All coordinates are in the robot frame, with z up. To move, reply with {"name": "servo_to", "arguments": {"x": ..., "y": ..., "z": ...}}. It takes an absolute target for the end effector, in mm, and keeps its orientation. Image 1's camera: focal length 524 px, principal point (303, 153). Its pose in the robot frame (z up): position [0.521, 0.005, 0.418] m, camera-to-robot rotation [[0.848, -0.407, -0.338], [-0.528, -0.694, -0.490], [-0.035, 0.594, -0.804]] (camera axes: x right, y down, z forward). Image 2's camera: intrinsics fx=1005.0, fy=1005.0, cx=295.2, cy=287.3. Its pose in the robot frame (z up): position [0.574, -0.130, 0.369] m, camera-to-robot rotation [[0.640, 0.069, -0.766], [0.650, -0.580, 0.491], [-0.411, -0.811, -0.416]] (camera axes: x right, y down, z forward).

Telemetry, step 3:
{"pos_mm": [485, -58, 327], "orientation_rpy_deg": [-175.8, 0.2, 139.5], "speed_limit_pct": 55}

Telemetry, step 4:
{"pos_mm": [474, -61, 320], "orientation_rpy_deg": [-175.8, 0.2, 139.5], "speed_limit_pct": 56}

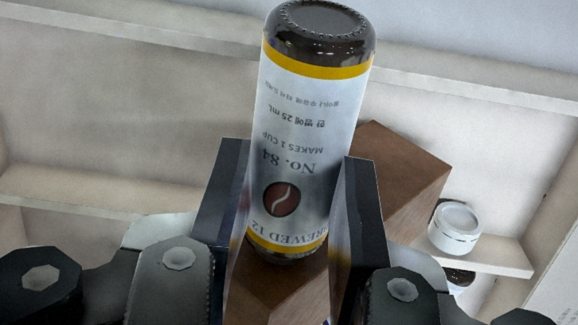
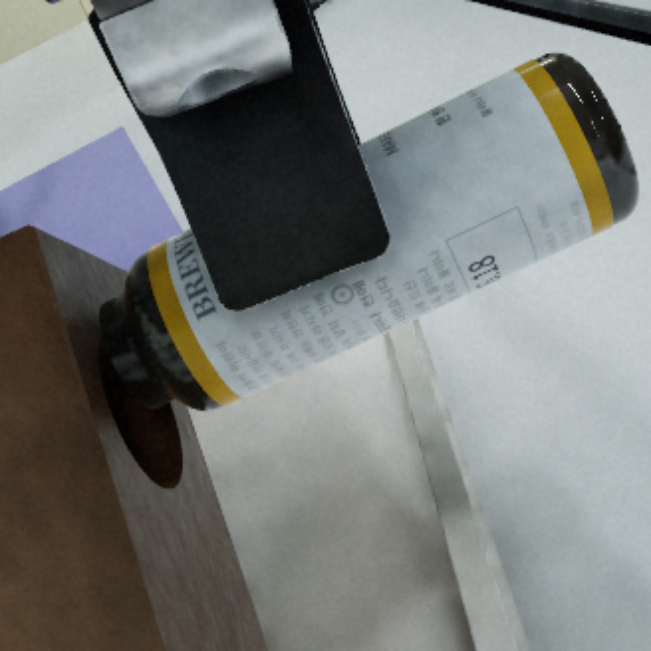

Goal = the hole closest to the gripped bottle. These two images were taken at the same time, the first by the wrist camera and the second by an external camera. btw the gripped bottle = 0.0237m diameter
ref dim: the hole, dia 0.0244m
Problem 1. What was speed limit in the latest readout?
56%
